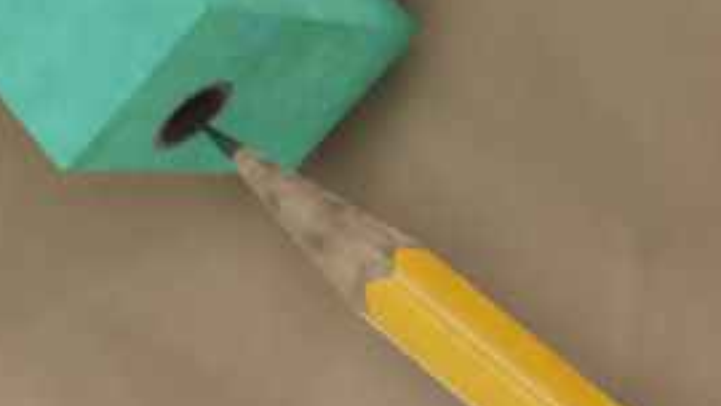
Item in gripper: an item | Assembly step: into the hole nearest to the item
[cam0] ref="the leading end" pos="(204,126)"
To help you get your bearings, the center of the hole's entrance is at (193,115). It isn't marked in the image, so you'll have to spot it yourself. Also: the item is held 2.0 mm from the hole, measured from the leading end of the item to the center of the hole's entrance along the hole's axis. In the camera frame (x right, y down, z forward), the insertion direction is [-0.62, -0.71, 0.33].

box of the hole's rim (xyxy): [161, 86, 225, 143]
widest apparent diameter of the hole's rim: 80 px
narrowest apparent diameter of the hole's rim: 29 px
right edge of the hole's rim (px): (224,89)
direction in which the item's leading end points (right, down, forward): [-0.73, -0.59, 0.35]
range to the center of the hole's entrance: 21.3 cm
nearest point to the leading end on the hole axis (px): (208,133)
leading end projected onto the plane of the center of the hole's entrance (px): (188,107)

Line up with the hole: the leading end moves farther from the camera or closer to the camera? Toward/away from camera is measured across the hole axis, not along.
farther

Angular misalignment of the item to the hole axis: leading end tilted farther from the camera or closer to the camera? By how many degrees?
farther, 2°

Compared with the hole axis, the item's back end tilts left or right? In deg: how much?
right, 9°
